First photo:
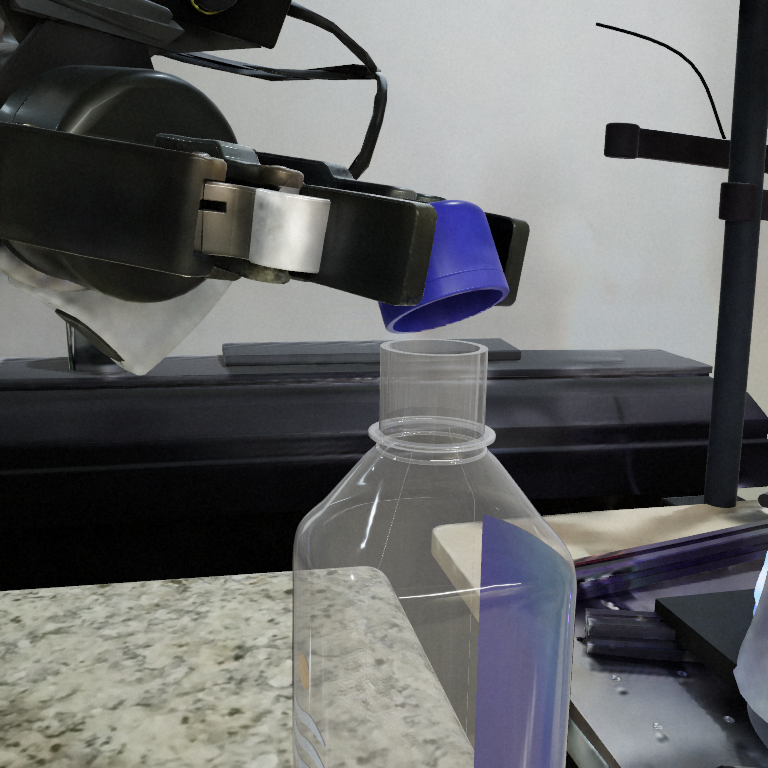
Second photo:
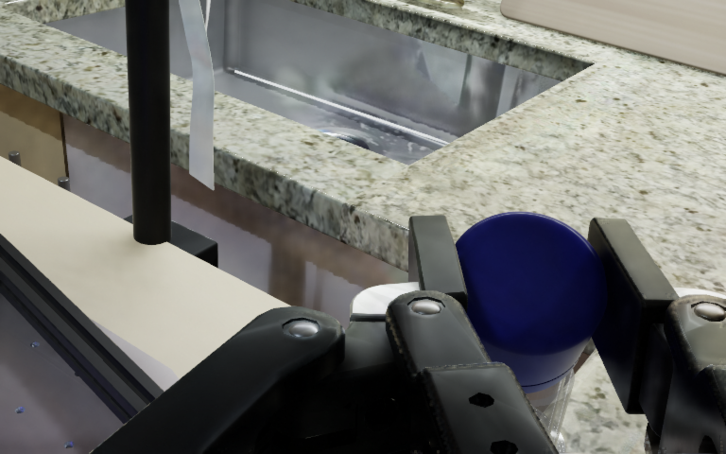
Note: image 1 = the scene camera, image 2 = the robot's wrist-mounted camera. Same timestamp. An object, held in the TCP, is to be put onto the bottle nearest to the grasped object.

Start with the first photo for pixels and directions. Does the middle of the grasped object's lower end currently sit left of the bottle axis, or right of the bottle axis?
Right

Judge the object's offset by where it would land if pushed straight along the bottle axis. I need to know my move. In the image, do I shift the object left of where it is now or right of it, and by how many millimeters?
Left of it, 2.9 mm

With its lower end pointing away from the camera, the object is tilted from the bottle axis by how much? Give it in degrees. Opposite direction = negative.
-20

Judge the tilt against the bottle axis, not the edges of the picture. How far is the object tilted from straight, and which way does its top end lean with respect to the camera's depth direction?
20 degrees, top end away from the camera

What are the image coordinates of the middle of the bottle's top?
(434, 346)

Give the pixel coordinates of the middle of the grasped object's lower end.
(447, 311)

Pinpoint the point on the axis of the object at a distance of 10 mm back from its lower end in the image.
(435, 271)

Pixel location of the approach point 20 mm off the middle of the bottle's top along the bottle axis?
(437, 260)

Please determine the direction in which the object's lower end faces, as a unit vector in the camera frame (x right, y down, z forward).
[0.28, 0.95, -0.16]

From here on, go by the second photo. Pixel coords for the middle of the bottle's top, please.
(513, 365)

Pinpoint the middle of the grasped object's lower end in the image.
(510, 325)

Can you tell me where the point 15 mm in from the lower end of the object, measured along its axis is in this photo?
(522, 290)

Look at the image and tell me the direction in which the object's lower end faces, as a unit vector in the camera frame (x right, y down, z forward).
[-0.01, 0.55, 0.84]

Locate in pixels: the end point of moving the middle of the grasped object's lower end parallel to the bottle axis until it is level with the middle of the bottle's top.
(503, 357)

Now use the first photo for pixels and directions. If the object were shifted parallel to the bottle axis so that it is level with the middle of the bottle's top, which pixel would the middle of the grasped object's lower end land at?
(446, 347)

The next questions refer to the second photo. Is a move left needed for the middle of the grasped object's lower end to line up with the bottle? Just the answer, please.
No
